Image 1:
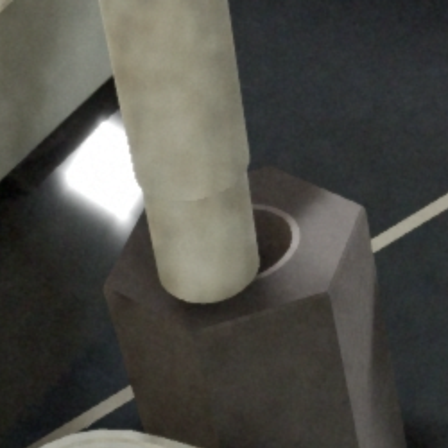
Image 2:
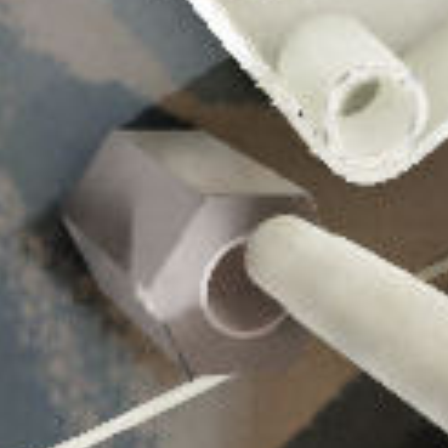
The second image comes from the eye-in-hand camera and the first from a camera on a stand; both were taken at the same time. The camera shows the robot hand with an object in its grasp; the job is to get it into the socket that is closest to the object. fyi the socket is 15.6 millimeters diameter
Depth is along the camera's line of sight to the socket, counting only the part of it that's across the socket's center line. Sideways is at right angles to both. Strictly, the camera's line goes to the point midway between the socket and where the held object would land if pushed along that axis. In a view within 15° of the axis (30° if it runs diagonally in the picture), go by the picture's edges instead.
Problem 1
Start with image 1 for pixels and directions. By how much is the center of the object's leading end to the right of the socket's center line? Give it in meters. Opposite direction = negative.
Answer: -0.0036
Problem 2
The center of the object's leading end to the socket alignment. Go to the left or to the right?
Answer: Right
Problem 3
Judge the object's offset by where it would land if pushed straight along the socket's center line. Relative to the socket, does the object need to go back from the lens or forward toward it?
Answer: Back from the lens, 6.1 mm.
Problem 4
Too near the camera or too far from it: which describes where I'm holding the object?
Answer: Too near the camera.
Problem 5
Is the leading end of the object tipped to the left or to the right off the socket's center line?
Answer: Left
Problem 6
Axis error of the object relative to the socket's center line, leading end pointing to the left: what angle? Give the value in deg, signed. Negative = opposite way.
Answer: +3
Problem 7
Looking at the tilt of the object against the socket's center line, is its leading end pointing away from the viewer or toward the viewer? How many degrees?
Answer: Away, 2°
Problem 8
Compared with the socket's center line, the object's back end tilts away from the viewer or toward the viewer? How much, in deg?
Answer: Toward, 2°
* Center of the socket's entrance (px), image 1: (232, 245)
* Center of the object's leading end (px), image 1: (210, 274)
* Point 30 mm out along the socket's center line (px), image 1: (186, 47)
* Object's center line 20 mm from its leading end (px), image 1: (188, 147)
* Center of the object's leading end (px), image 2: (280, 252)
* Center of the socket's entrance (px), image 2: (251, 286)
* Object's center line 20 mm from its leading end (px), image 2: (330, 285)
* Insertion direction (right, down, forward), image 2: [-0.49, -0.24, 0.84]
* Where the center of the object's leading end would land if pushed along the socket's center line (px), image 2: (278, 250)
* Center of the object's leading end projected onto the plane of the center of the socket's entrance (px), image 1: (211, 279)
